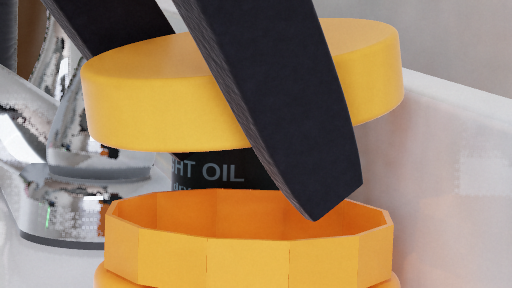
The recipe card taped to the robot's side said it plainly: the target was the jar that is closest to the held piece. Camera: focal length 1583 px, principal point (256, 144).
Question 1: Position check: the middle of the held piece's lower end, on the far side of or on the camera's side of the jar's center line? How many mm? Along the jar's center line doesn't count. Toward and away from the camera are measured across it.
far side, 7.5 mm
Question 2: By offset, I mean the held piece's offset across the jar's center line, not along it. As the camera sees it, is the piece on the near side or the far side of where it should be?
the far side
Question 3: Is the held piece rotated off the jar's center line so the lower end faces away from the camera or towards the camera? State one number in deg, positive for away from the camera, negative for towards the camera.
5
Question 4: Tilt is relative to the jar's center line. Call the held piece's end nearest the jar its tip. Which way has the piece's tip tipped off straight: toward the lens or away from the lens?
Away from the lens, by 5°.
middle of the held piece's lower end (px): (246, 114)
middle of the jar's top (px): (249, 212)
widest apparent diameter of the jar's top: 287 px
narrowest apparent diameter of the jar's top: 52 px
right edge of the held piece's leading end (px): (404, 96)
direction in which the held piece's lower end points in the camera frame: [0.12, 0.97, 0.22]
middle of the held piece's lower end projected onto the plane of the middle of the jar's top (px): (243, 206)
